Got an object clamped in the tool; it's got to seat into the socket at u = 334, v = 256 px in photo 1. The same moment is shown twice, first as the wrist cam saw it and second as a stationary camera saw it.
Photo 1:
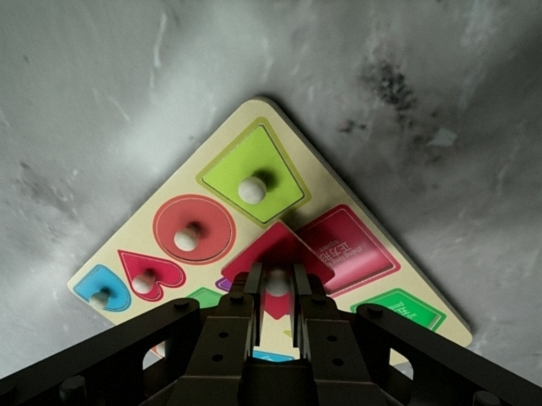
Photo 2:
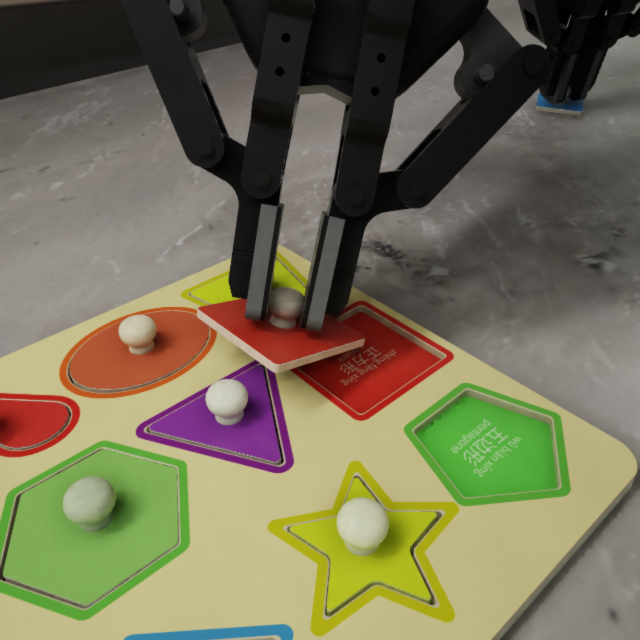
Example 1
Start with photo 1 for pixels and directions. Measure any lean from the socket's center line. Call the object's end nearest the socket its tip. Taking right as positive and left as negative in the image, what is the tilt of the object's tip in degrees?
-10°
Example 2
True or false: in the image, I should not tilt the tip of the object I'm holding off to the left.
True
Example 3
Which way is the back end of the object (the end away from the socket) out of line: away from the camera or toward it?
Toward it
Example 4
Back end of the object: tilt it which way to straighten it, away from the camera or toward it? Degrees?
Away from the camera, 13°
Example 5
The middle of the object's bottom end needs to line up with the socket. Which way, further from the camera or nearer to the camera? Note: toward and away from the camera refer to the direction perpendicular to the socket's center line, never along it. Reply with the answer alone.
Nearer
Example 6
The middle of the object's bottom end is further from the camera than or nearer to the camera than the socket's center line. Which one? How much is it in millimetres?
Further, 6 mm
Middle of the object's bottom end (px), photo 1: (277, 270)
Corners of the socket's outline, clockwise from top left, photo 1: (277, 247), (342, 208), (395, 267), (328, 296)
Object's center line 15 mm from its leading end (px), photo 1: (277, 288)
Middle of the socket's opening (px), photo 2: (361, 353)
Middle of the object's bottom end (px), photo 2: (281, 330)
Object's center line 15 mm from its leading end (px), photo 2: (288, 291)
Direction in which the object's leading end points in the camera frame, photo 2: [-0.19, 0.89, 0.42]
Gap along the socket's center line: 13 mm
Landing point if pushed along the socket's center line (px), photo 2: (283, 359)
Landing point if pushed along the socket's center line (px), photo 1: (282, 254)
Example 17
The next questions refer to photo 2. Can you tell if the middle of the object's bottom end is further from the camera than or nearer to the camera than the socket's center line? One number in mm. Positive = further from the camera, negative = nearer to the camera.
-2
